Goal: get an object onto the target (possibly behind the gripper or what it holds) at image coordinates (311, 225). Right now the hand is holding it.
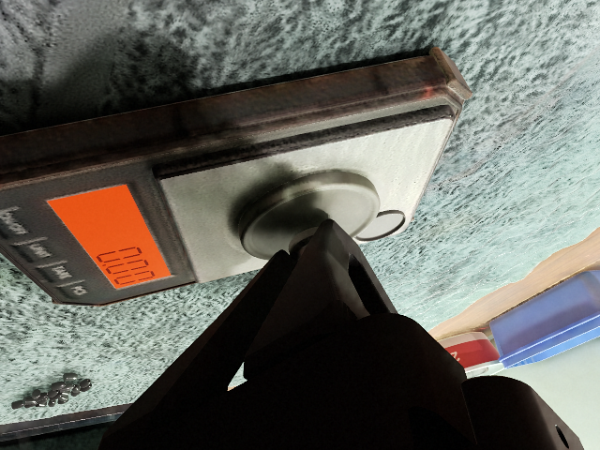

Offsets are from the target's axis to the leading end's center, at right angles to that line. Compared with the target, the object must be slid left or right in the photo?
Right
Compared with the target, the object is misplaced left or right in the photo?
Left
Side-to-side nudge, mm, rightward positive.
1.0 mm
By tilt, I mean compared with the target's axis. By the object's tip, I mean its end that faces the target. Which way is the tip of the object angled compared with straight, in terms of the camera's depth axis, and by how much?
Away from the camera, 8°
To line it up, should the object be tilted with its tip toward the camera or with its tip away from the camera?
Tilt it 8° with its tip toward the camera.
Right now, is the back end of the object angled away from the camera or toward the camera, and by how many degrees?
Toward the camera, 8 degrees
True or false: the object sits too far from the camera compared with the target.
True
